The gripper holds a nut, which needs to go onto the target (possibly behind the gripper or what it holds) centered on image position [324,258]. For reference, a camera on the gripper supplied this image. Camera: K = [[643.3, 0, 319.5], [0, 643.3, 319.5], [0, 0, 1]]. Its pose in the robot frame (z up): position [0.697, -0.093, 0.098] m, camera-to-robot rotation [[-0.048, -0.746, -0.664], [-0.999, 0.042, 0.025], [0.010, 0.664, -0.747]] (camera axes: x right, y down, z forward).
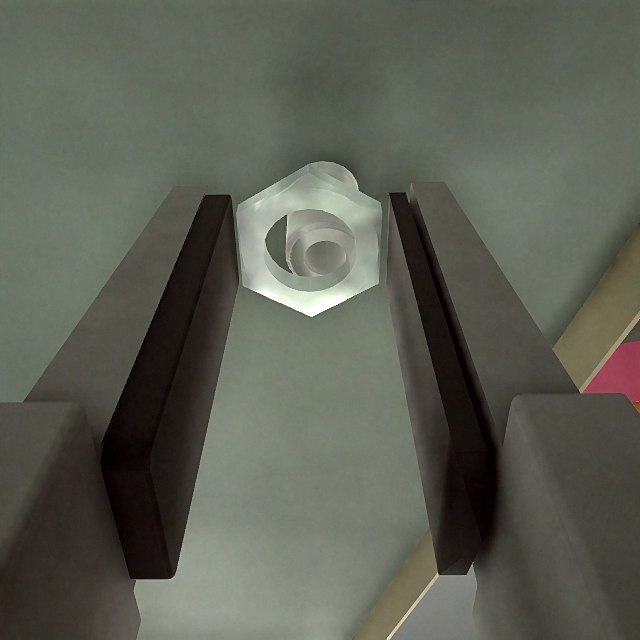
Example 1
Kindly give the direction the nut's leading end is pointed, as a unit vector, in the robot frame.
[-0.12, 0.01, -0.99]
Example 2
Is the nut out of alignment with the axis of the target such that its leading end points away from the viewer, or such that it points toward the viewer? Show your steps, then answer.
Leading end at [310, 238]
10 mm back along its center line: [310, 279]
If it were straight, that would be at [309, 288]
The difference has a component of 8.0 px toward the viewer
At about 6.91 px/mm, that's 8.0 / 6.91 = 1.2 mm
Its rear end leans asin(1.2 / 10) = 7° that way, so its leading end points away from the viewer
So: away
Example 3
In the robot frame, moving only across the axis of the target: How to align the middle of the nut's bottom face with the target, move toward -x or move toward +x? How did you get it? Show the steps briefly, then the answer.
Move to the right ≈ 1.9 mm, along [-0.04, -1.00, 0.00]
Move away from the viewer ≈ 6.5 mm, along [-1.00, 0.04, 0.00]
x: 1.9 × -0.04 + 6.5 × -1.0 = -6.6 mm
So: -x
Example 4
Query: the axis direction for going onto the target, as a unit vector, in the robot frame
[0.00, 0.00, -1.00]
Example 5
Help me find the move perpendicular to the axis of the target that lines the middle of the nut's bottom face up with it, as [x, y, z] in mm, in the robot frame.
[-6.5, -1.7, 0.0]
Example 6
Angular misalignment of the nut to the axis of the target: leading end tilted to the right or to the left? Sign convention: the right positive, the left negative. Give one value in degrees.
0
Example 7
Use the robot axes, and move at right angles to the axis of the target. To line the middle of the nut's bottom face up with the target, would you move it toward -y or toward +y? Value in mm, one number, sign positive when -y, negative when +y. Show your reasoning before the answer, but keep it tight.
Move to the right ≈ 1.9 mm, along [-0.04, -1.00, 0.00]
Move away from the viewer ≈ 6.5 mm, along [-1.00, 0.04, 0.00]
y: 1.9 × -1.0 + 6.5 × 0.04 = -1.6 mm
So: 1.6
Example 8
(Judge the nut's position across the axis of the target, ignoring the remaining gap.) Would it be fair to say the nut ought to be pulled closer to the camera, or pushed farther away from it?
pushed
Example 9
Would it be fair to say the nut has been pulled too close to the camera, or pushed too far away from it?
pulled
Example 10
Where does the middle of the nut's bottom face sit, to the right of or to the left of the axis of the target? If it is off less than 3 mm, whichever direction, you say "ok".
ok
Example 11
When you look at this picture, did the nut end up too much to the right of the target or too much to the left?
left
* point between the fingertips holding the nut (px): [310, 237]
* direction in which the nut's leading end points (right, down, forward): [-0.01, -0.57, 0.82]
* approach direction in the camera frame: [-0.01, -0.66, 0.75]
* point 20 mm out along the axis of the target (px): [327, 361]
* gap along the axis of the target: 4.6 mm
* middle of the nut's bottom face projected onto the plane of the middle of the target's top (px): [310, 218]
